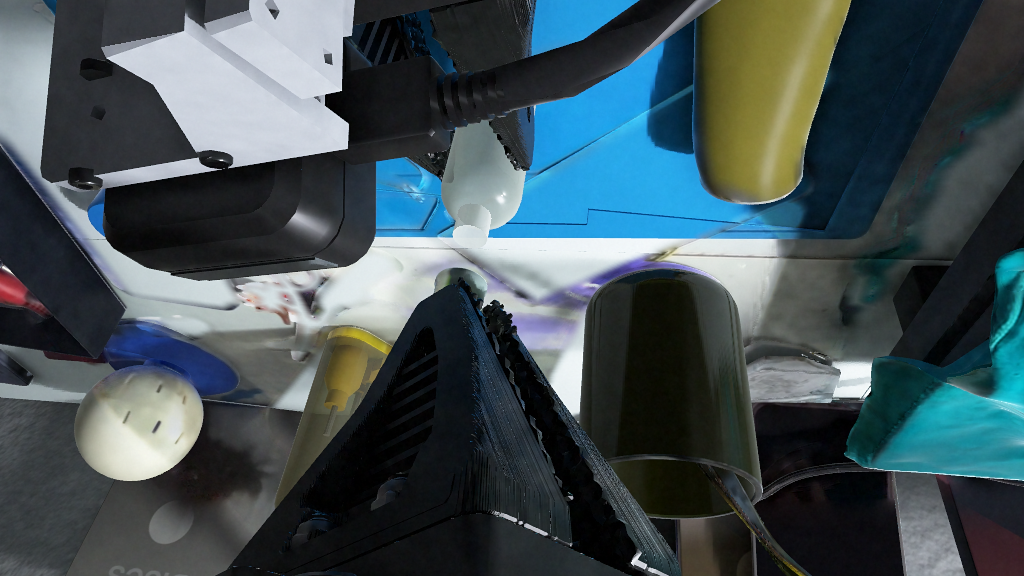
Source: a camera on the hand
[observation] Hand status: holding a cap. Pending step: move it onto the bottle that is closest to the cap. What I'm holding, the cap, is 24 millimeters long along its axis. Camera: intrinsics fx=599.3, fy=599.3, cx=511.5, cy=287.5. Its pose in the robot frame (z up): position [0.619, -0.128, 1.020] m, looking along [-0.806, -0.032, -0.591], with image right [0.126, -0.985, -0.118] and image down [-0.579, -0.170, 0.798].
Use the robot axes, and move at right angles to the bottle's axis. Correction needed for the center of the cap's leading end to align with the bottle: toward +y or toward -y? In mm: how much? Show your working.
Move to the right ≈ -0.4 mm, along [-0.07, -1.00, 0.00]
Move further from the camera ≈ 5.4 mm, along [-1.00, 0.07, 0.00]
y: -0.4 × -1.0 + 5.4 × 0.07 = 0.8 mm
Answer: 0.8 mm +y
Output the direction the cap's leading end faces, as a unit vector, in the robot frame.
[0.00, 0.00, -1.00]
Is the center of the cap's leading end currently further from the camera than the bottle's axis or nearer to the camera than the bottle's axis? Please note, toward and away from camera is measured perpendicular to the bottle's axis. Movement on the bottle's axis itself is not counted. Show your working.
Leading end at (461, 283), bottle at (469, 237)
Gap along the axis ≈ 21.9 mm
Pushed straight on, it lands at (473, 226)
Its miss has a component of 11.6 px nearer to the camera
Scale that way ≈ 2.15 px/mm
Offset = 11.6 / 2.15 = 5.4 mm
Answer: Nearer
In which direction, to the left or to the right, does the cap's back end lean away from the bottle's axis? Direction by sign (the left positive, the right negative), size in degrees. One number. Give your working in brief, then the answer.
Leading end at (461, 283)
10 mm back along its center line: (455, 313)
If it were straight, that would be at (455, 313)
The difference has a component of 0.1 px to the right
At about 3.72 px/mm, that's 0.1 / 3.72 = 0.0 mm
Its back end leans asin(0.0 / 10) = 0° that way
Answer: 0
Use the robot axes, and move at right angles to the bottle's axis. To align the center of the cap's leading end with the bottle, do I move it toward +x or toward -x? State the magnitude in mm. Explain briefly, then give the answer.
Move to the right ≈ -0.4 mm, along [-0.07, -1.00, 0.00]
Move further from the camera ≈ 5.4 mm, along [-1.00, 0.07, 0.00]
x: -0.4 × -0.07 + 5.4 × -1.0 = -5.4 mm
Answer: 5.4 mm -x
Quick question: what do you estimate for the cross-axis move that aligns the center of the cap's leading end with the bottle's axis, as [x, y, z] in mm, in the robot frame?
[-5.3, 0.8, 0.0]
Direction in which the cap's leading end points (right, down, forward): [0.12, -0.80, 0.59]
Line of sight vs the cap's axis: 54°
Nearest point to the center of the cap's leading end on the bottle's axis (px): (457, 294)
